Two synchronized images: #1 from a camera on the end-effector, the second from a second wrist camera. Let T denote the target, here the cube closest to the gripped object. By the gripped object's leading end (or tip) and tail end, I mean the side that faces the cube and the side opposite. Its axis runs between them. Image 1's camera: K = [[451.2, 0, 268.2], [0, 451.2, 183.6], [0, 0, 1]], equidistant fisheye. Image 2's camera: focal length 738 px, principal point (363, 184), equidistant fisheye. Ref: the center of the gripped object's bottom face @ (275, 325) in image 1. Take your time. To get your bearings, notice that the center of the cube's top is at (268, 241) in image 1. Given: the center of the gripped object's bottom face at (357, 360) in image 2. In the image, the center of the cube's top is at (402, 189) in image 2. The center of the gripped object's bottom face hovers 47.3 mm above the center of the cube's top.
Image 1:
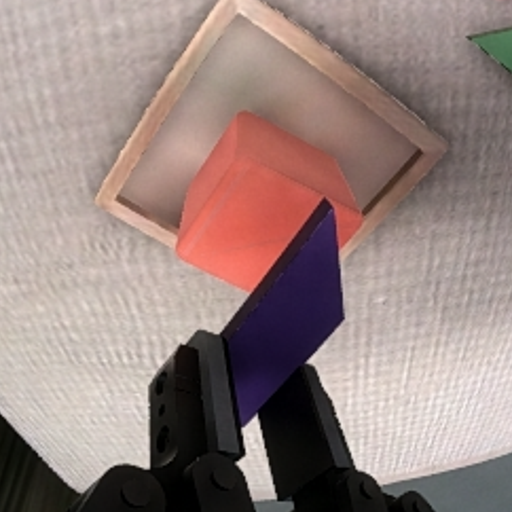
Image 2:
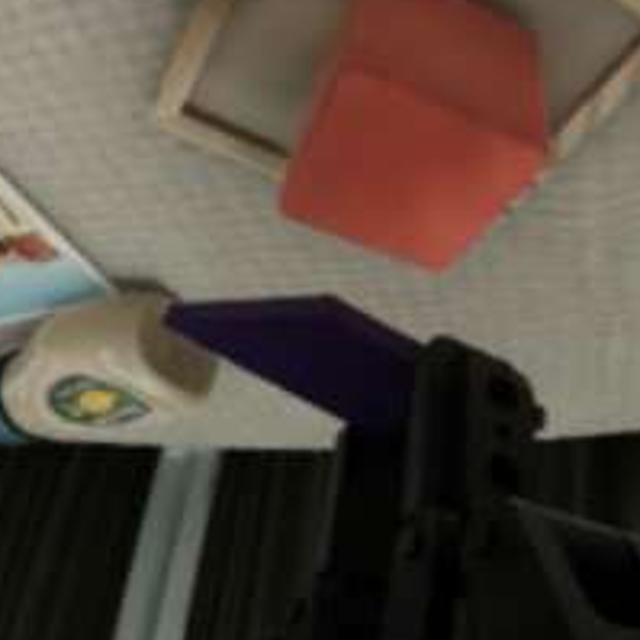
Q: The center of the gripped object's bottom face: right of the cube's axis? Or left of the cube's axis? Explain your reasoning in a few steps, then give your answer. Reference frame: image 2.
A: Leading end at (357, 360), cube at (402, 189)
Gap along the axis ≈ 47.3 mm
Pushed straight on, it lands at (378, 189)
Its miss has a component of 24.1 px left
Scale that way ≈ 4.17 px/mm
Offset = 24.1 / 4.17 = 5.8 mm
Answer: Left
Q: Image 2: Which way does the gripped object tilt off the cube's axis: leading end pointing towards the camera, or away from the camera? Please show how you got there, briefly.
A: Leading end at (357, 360)
10 mm back along its center line: (347, 398)
If it were straight, that would be at (352, 404)
The difference has a component of 4.3 px towards the camera
At about 2.37 px/mm, that's 4.3 / 2.37 = 1.8 mm
Its tail end leans asin(1.8 / 10) = 10° that way, so its leading end points away from the camera
Answer: Away
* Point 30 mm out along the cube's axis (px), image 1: (271, 298)
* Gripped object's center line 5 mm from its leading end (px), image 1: (279, 338)
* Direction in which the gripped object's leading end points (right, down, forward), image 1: [-0.23, -0.41, 0.88]
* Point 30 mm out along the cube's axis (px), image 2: (393, 290)
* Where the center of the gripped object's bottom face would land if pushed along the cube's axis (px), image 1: (268, 228)
